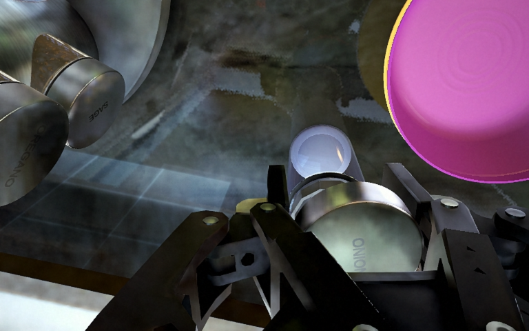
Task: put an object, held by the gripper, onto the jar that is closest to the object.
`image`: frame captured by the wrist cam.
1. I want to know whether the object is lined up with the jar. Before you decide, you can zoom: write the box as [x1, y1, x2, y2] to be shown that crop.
[180, 11, 500, 331]
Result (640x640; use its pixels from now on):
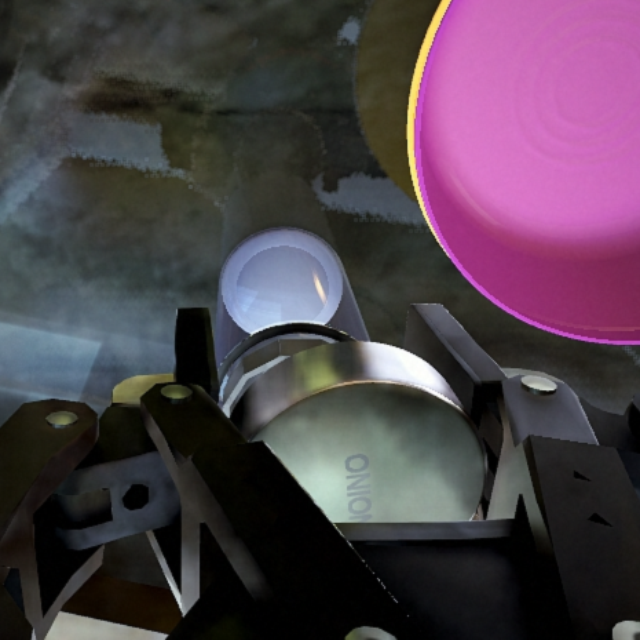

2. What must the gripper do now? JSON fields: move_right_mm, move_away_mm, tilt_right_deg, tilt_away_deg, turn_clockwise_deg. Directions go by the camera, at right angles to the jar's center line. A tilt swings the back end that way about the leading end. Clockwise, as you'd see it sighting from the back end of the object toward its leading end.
{"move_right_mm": -7.3, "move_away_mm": 16.8, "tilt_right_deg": -6, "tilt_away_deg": -3, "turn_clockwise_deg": 0}

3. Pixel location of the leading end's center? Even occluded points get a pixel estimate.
(341,446)

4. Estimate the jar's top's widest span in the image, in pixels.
160 px

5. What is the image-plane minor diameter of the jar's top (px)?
135 px

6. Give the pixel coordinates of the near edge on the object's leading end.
(325,343)

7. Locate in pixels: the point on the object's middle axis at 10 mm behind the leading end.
(354,481)

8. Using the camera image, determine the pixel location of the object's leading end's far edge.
(354,535)

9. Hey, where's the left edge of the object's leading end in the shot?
(224,469)

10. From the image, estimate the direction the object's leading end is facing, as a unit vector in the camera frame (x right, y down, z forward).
[-0.02, -0.43, 0.90]

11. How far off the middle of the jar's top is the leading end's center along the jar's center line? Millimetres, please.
35.1 mm

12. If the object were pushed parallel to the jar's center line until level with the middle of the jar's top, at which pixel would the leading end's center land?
(322,357)

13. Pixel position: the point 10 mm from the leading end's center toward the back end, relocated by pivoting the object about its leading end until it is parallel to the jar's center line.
(348,479)
